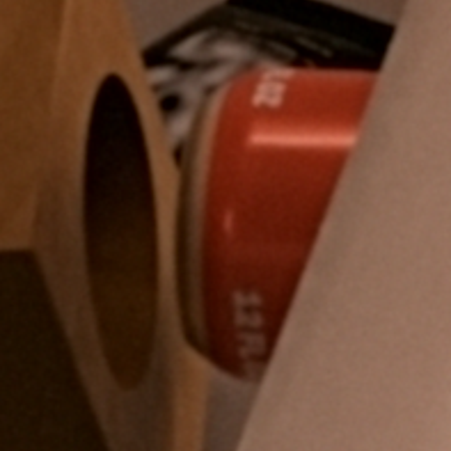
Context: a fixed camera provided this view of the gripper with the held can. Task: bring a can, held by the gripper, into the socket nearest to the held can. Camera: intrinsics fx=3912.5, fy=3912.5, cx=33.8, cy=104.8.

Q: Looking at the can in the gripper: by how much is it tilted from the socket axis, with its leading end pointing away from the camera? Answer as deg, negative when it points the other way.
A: -1
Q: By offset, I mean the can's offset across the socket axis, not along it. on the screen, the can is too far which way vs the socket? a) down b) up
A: b
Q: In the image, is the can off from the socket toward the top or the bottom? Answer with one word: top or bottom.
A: top
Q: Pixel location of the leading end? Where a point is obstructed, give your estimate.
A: (198, 222)
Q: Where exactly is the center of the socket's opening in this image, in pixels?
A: (122, 232)
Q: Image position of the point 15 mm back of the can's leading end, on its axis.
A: (270, 226)
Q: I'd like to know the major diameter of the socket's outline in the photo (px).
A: 319 px
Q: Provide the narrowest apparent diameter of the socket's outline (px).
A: 74 px
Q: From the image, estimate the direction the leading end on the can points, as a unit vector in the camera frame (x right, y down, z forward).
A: [-0.97, -0.05, 0.24]
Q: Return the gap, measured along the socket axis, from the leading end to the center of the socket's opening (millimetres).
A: 16.3 mm
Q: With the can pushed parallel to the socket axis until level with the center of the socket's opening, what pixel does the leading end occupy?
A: (122, 226)
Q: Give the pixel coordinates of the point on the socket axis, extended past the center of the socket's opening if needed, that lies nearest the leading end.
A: (199, 228)
